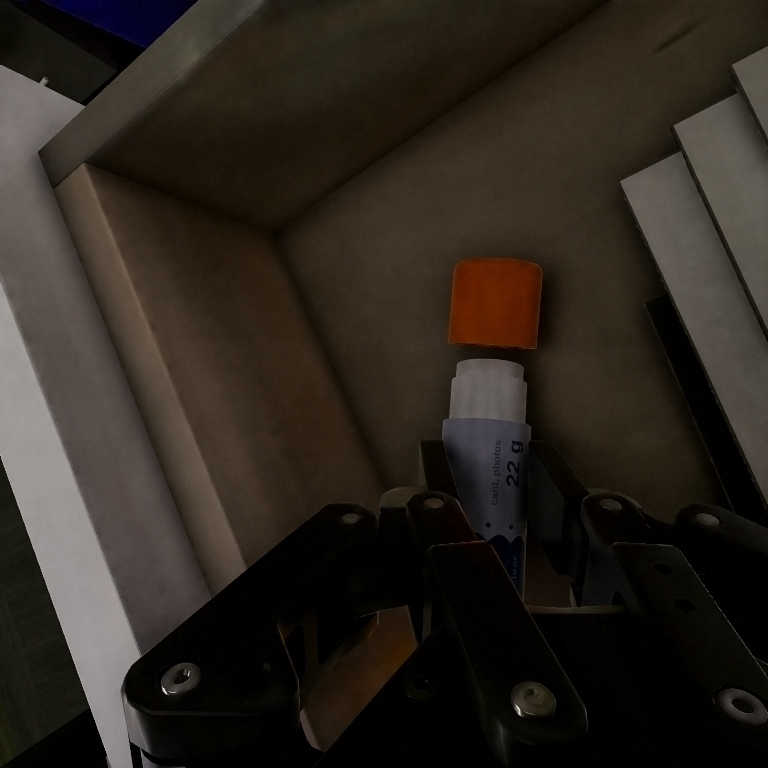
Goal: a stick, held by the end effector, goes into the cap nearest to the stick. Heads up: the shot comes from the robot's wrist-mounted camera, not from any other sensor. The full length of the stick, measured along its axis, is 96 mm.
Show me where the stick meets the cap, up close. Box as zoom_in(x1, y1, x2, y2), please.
zoom_in(350, 330, 640, 620)
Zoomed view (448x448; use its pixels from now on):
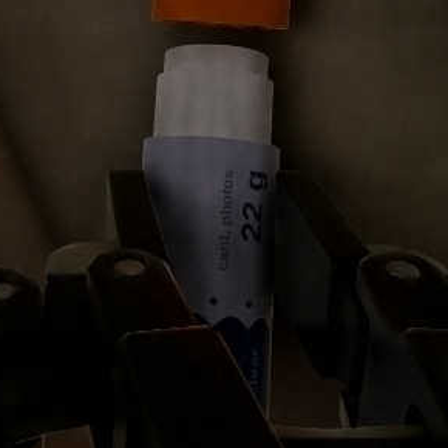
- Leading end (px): [216, 57]
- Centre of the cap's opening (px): [218, 24]
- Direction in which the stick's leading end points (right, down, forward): [0.09, -0.98, 0.19]
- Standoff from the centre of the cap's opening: 6.6 mm
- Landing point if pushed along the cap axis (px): [218, 24]
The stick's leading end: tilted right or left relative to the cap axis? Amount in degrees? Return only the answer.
Left, 1°
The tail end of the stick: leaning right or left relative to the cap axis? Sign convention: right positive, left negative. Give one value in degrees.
1
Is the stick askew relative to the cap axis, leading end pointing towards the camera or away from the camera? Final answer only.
Away
